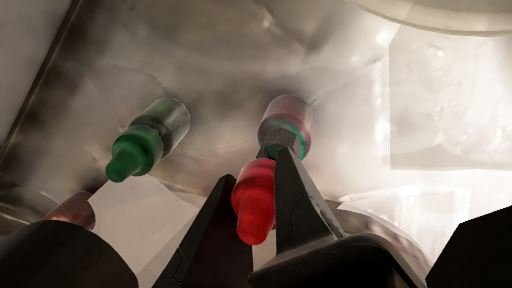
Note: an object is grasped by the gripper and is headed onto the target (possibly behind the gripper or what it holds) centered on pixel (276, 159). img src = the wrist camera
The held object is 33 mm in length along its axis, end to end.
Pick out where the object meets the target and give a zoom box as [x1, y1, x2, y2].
[170, 80, 350, 260]
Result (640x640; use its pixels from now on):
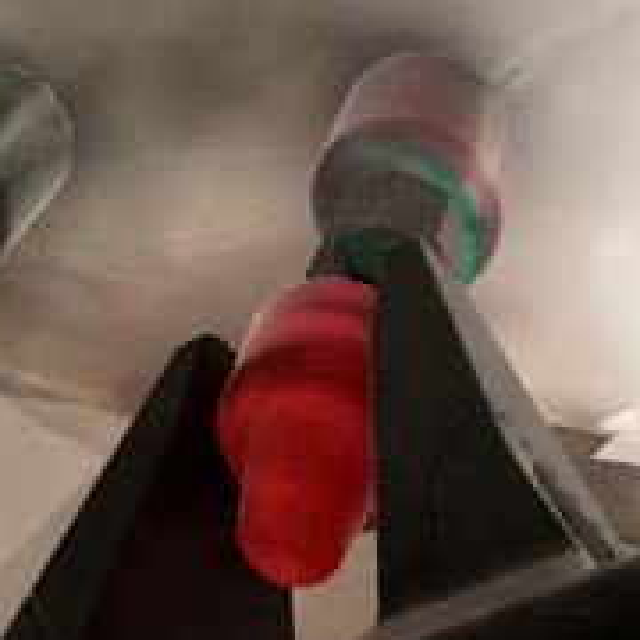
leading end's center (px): (347, 368)
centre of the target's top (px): (380, 282)
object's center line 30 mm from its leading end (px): (283, 529)
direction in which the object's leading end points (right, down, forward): [0.21, -0.39, 0.90]
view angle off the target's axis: 27°
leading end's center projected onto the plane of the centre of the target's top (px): (374, 296)
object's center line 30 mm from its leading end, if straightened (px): (286, 527)
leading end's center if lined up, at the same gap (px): (353, 352)
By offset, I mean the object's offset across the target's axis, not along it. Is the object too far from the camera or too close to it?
Too far from the camera, by 2.0 mm.
